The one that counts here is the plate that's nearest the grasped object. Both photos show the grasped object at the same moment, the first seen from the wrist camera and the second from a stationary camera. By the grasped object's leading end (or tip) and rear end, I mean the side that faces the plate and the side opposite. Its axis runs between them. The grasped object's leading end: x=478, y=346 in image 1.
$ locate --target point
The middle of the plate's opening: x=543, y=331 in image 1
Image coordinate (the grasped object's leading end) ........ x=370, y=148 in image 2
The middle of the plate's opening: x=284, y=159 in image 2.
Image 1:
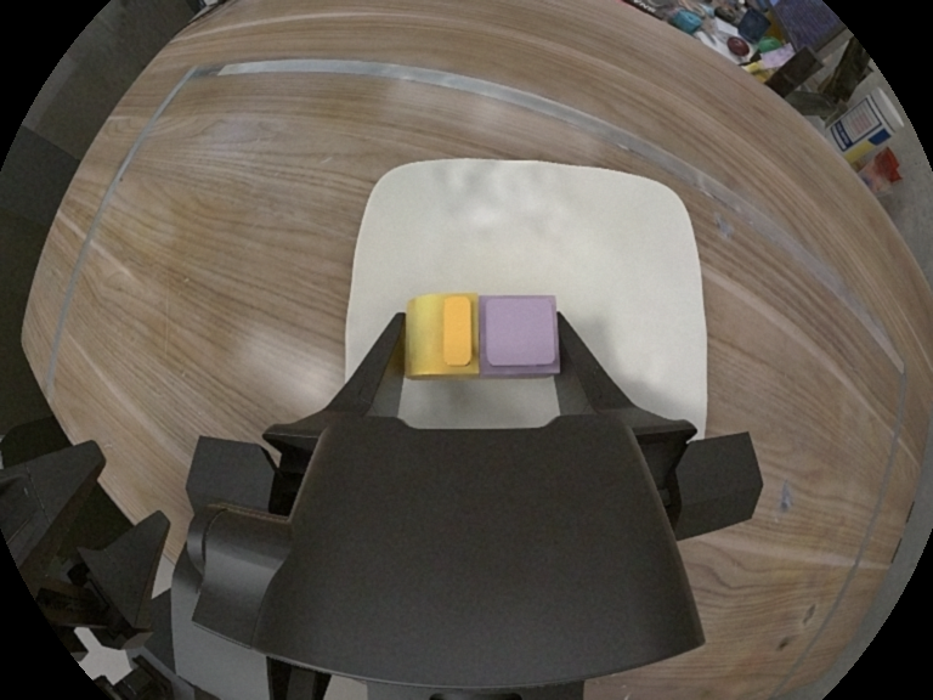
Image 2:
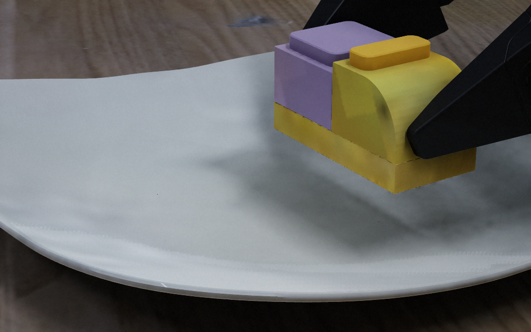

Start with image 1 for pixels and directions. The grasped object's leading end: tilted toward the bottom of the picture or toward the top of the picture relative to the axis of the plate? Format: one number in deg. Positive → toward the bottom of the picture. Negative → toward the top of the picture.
4
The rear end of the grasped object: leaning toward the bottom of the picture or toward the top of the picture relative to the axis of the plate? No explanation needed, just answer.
Up
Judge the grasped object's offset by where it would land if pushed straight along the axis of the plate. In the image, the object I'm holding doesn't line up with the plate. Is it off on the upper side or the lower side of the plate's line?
lower
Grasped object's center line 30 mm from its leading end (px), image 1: x=478, y=333
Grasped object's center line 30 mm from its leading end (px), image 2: x=373, y=59
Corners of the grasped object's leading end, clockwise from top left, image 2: x=273, y=128, x=350, y=109, x=475, y=170, x=394, y=194
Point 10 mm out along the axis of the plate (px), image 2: x=285, y=131
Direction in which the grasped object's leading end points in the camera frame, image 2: [0.00, 0.92, 0.39]
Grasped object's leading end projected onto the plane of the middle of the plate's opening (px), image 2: x=367, y=188
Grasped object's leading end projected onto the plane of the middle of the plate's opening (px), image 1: x=478, y=349
